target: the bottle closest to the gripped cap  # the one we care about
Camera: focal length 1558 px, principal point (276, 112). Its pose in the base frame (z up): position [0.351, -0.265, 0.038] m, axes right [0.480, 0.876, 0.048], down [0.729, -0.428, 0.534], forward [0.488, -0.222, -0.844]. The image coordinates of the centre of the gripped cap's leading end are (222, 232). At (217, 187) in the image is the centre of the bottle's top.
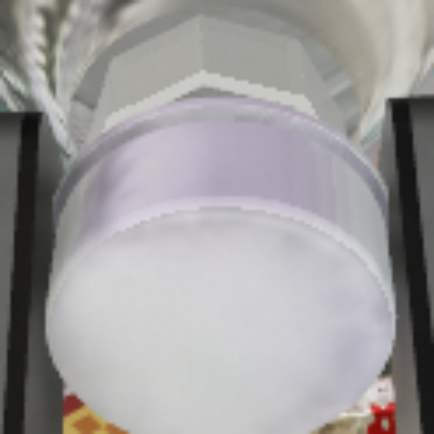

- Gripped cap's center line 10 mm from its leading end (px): (222, 309)
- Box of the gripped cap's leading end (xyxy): [49, 94, 392, 353]
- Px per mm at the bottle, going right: 10.5
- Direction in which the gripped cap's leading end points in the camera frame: [-0.03, -0.60, 0.80]
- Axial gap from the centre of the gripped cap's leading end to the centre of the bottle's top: 7.1 mm
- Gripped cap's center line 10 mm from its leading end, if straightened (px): (224, 301)
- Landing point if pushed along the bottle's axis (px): (220, 187)
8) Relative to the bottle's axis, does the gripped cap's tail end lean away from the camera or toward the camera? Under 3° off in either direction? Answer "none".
Away
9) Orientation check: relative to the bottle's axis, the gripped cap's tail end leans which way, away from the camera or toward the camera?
Away
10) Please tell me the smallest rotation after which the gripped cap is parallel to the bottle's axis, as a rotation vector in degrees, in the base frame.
[-3, -4, 0]
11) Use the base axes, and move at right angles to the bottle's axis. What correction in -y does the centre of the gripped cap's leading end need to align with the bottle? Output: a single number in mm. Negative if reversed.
0.3
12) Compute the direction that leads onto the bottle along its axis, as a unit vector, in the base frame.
[0.00, 0.00, -1.00]
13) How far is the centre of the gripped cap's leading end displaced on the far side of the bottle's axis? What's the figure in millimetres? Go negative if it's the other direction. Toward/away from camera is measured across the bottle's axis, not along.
0.0
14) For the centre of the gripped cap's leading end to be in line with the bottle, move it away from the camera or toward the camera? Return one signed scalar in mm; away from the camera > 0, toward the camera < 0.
0.0
